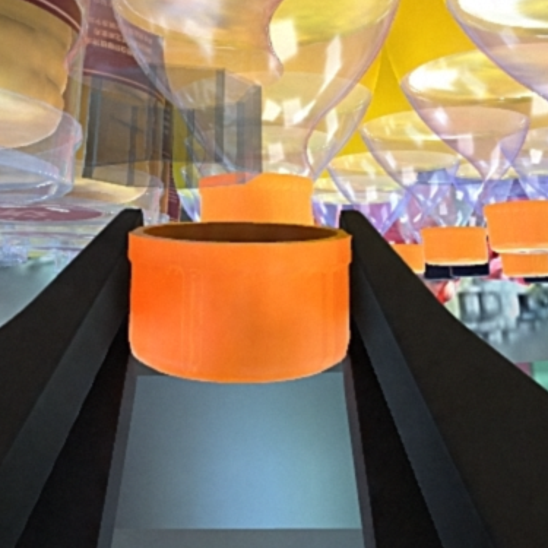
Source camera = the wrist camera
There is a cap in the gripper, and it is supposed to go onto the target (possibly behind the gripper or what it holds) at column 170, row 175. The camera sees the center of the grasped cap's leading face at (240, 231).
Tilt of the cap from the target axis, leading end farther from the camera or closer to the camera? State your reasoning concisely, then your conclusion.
If it were straight, the cap would be seen about 85° from end-on
It's seen about 96° from end-on
Its tail end leans 96 - 85 = 11° farther from the camera, so its leading end points closer to the camera
=> closer
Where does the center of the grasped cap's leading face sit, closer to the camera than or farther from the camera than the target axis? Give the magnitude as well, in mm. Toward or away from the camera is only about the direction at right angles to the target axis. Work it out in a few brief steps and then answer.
Leading end at (240, 231), target at (170, 175)
Gap along the axis ≈ 7.3 mm
Pushed straight on, it lands at (240, 179)
Its miss has a component of 2.9 px farther from the camera
Scale that way ≈ 1.11 px/mm
Offset = 2.9 / 1.11 = 2.6 mm
=> 2.6 mm farther
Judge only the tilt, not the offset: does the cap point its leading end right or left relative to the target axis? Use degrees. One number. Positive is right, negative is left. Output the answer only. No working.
0
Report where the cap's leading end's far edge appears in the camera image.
(236, 221)
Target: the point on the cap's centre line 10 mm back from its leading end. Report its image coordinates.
(239, 305)
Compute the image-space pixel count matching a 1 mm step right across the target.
7.0
